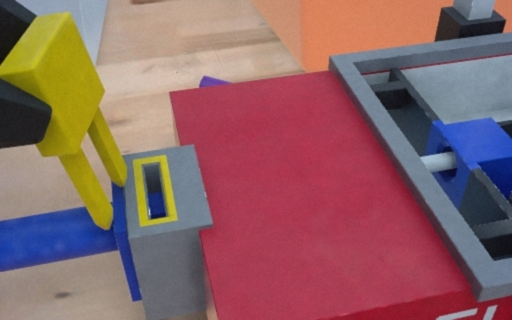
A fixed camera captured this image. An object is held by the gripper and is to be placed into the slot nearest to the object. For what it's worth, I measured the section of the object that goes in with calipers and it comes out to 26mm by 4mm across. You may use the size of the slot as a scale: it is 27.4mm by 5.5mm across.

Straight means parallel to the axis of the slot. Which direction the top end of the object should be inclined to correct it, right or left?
It should be inclined to the right.
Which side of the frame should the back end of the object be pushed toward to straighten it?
Right
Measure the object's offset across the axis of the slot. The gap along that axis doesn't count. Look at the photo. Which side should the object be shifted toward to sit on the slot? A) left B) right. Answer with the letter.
B
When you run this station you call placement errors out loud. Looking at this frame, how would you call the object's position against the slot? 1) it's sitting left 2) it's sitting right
1
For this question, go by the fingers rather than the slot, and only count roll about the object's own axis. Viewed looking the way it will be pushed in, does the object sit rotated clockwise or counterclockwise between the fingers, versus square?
clockwise
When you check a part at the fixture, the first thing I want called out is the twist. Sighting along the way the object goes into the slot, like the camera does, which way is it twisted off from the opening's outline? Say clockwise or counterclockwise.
clockwise
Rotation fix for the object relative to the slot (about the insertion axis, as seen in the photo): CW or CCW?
CCW
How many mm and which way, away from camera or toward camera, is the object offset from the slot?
5.2 mm toward the camera.
